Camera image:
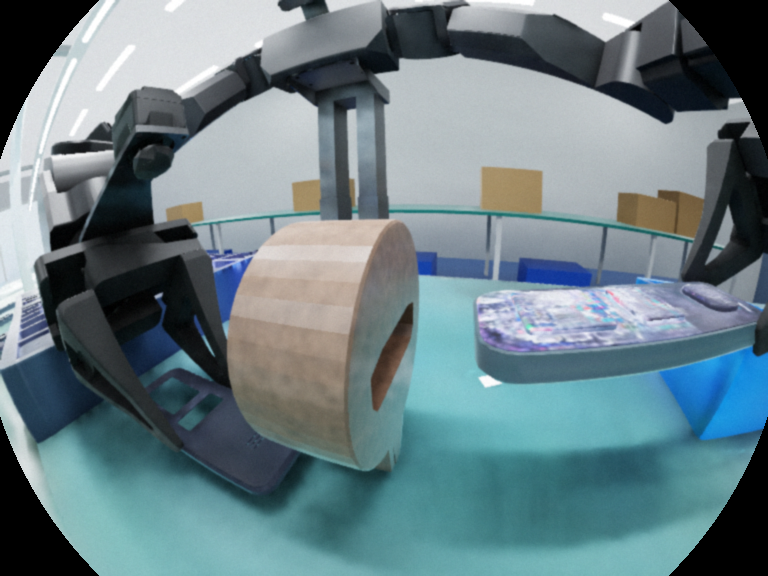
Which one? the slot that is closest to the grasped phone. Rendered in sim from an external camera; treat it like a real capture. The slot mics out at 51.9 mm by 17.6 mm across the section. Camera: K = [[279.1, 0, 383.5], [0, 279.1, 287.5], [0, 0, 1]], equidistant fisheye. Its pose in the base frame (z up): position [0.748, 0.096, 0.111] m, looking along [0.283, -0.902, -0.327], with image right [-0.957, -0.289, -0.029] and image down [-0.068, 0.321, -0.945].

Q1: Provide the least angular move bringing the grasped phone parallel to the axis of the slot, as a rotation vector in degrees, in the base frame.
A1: [0, -6, -1]
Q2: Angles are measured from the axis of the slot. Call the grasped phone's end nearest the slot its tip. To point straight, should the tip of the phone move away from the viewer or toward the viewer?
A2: toward
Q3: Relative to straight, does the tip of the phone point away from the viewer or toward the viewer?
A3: away
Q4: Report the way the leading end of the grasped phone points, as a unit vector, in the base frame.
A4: [0.99, 0.02, -0.10]
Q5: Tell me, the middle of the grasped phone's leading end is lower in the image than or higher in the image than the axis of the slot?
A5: higher
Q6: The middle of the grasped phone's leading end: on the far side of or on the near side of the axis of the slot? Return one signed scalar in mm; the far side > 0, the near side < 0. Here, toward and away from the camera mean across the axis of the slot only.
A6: -7.1
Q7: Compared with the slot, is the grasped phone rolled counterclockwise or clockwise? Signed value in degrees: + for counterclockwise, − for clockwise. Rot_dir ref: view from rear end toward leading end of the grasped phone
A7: -2
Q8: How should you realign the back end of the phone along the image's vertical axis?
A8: Tilt it down
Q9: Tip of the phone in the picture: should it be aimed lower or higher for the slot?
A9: higher
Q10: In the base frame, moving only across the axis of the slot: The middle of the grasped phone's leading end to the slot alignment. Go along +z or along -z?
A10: -z
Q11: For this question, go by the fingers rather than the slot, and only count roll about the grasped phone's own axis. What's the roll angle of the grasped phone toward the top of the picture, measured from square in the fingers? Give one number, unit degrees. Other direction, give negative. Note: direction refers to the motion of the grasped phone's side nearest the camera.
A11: 5
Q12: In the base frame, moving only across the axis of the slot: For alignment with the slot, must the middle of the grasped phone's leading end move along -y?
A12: yes
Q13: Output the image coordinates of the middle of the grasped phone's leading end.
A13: [474, 328]
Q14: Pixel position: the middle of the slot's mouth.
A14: [397, 347]
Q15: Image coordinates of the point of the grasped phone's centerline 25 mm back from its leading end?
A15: [554, 325]
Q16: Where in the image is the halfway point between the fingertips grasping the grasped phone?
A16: [717, 311]
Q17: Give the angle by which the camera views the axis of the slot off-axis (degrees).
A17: 78°
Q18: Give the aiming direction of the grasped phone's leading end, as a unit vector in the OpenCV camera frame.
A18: [-0.96, 0.04, 0.29]
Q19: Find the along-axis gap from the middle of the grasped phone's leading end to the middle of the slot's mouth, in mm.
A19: 24.0 mm
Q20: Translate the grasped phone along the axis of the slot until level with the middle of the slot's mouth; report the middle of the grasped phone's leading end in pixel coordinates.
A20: [395, 321]
